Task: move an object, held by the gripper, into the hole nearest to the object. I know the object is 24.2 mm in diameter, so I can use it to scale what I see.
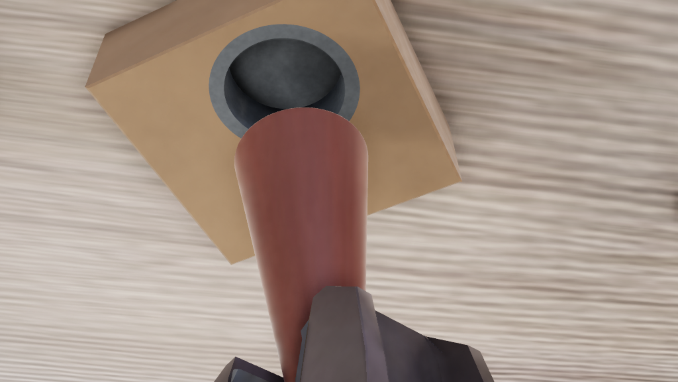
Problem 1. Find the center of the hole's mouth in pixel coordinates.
(284, 91)
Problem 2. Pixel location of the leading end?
(301, 160)
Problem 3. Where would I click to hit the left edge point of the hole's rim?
(223, 89)
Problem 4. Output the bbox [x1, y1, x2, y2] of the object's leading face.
[234, 106, 367, 208]
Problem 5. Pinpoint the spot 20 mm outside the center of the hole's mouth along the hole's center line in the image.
(282, 150)
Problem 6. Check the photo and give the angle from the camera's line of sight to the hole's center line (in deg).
33.9 deg
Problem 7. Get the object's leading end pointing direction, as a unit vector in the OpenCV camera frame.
[-0.10, -0.67, 0.73]
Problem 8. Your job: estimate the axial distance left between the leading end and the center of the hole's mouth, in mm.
27.5 mm
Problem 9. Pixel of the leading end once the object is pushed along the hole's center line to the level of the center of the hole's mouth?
(302, 77)
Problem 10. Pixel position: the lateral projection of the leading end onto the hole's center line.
(281, 175)
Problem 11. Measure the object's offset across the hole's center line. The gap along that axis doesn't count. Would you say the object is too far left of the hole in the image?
No
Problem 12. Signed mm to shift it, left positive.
3.6 mm
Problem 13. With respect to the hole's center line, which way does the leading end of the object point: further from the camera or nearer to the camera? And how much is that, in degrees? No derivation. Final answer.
nearer, 1.3 deg
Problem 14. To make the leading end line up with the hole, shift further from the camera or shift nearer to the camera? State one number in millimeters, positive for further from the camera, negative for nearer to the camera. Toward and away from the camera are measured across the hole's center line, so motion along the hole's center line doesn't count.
3.7
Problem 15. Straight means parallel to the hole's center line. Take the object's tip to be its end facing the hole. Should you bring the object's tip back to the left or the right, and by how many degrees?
The right, 3.7°
